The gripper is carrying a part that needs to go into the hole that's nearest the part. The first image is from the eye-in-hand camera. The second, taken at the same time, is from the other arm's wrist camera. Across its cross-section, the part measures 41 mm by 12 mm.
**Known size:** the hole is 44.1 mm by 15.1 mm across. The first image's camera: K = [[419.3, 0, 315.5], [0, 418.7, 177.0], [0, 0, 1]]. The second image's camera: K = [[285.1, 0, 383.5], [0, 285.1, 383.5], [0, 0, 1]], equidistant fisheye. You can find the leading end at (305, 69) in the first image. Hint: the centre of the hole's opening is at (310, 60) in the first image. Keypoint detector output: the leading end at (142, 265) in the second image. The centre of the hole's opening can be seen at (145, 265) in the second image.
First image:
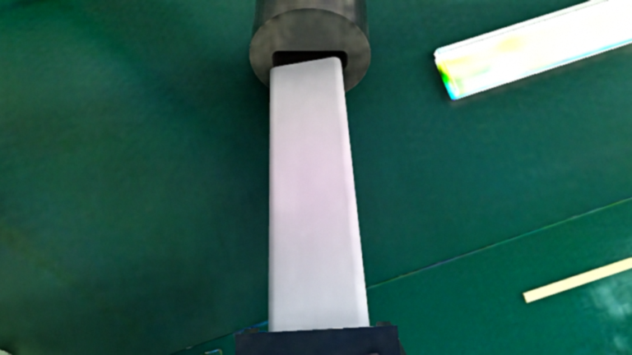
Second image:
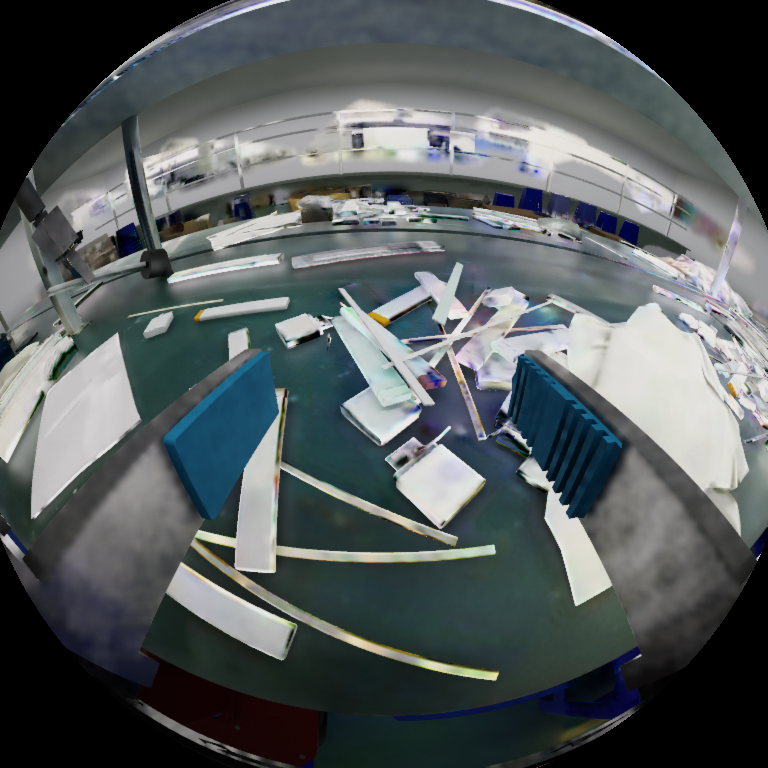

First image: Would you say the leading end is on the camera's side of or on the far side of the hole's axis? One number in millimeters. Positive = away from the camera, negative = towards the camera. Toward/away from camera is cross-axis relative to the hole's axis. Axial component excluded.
0
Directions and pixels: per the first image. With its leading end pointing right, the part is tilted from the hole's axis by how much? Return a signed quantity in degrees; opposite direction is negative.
-3.2
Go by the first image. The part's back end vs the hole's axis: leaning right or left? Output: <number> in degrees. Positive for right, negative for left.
3.2
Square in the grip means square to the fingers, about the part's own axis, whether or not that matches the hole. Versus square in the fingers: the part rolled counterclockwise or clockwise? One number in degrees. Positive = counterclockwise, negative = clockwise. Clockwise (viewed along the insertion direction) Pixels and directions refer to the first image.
9.7
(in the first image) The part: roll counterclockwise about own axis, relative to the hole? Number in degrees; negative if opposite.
10.1
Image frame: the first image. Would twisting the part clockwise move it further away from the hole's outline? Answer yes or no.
No
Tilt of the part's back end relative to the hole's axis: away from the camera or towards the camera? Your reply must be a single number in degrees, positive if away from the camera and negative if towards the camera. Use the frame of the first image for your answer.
1.2
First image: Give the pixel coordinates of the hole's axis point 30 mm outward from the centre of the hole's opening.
(309, 99)
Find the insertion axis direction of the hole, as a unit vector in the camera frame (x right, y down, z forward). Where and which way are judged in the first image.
[0.01, -0.86, 0.51]
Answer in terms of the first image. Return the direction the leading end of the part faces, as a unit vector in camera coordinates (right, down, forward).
[-0.05, -0.87, 0.49]
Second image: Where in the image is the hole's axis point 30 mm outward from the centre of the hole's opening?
(134, 267)
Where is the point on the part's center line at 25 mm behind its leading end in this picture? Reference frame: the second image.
(133, 267)
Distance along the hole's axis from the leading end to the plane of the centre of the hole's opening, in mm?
8 mm
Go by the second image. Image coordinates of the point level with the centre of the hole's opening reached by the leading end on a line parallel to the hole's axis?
(144, 265)
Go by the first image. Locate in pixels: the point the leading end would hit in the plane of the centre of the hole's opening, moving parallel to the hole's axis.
(305, 60)
